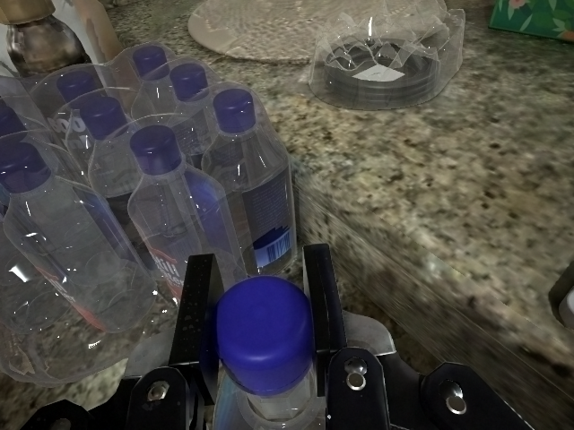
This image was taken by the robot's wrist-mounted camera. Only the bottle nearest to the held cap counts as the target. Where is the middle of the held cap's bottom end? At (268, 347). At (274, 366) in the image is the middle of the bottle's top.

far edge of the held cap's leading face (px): (258, 309)
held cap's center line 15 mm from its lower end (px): (262, 322)
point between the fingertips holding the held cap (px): (261, 271)
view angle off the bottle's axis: 21.7°
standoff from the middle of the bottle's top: 12.0 mm
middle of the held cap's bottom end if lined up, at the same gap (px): (270, 352)
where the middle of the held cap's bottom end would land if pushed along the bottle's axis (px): (272, 362)
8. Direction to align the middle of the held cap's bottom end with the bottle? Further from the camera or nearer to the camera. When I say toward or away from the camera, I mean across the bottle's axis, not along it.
nearer
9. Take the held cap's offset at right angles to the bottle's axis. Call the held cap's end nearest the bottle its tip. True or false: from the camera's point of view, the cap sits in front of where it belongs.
False
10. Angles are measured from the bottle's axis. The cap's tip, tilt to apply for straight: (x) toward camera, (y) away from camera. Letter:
y
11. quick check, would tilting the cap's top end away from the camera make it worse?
yes
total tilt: 3.3°
